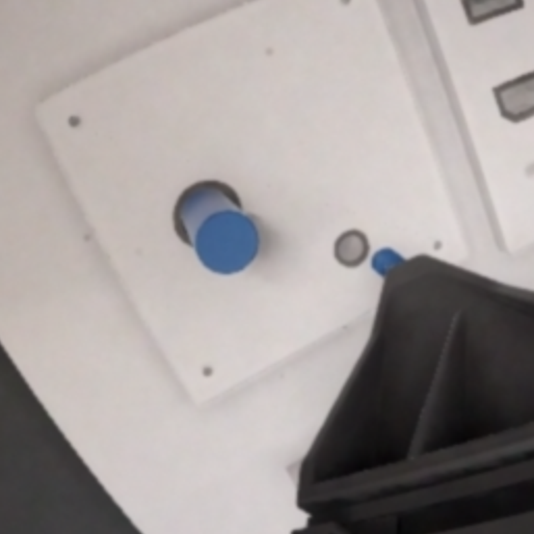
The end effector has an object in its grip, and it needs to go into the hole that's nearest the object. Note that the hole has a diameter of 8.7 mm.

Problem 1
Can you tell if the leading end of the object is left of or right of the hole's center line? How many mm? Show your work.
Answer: Leading end at [383, 259], hole at [351, 248]
Gap along the axis ≈ 23.7 mm
Pushed straight in, it lands at [357, 243]
Its miss has a component of 5.6 px right
Scale that way ≈ 2.86 px/mm
Offset = 5.6 / 2.86 = 2.0 mm
Answer: Right, 2.0 mm
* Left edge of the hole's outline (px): [339, 250]
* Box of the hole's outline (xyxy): [339, 235, 364, 261]
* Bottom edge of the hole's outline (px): [352, 261]
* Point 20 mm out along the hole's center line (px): [373, 262]
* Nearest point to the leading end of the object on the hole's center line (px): [377, 265]
